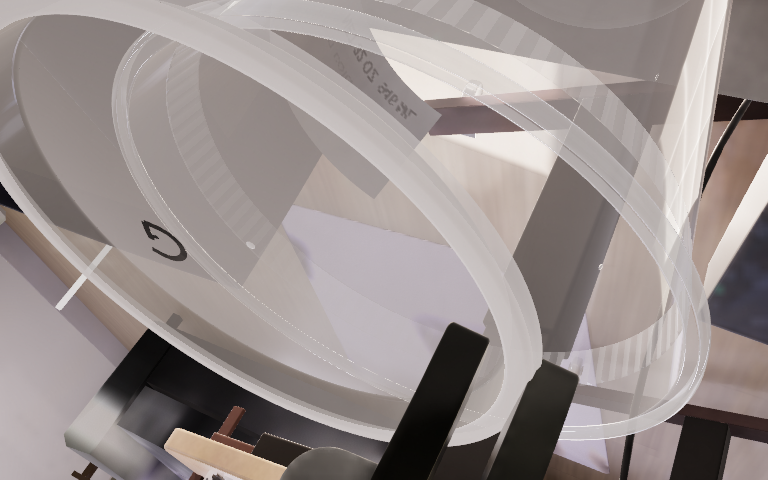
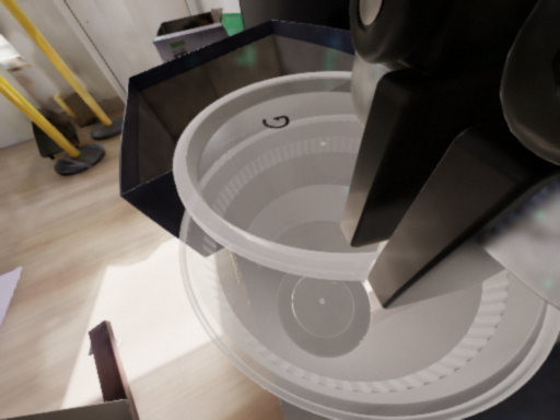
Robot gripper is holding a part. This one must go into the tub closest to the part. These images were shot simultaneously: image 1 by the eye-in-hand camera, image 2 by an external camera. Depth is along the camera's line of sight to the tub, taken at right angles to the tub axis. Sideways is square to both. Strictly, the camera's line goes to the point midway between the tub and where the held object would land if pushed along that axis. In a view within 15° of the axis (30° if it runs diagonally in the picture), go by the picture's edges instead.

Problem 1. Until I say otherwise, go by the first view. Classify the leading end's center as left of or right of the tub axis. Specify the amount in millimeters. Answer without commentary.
left, 23 mm
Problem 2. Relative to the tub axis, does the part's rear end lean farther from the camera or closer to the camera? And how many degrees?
closer, 3°
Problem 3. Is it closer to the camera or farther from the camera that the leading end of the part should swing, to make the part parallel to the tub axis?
closer
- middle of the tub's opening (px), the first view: (376,276)
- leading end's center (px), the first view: (252,243)
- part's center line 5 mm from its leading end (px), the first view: (237,262)
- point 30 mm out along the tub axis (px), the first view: (295,411)
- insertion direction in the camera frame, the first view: [0.45, -0.74, 0.49]
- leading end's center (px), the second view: (323,144)
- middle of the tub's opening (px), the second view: (336,196)
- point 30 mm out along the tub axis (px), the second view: (346,116)
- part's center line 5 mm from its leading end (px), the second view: (324,133)
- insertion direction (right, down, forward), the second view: [0.13, 0.62, 0.77]
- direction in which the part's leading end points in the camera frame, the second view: [0.07, 0.62, 0.78]
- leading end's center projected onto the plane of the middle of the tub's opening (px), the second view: (322,157)
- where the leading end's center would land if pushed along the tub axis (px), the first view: (269,219)
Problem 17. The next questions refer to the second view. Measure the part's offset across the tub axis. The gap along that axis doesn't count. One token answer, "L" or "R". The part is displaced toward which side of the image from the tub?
L
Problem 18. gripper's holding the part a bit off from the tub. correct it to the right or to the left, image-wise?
to the right
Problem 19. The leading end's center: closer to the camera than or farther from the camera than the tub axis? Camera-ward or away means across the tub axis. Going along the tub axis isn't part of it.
farther
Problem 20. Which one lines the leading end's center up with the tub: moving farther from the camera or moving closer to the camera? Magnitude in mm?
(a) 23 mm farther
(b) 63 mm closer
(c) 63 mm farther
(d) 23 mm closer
d
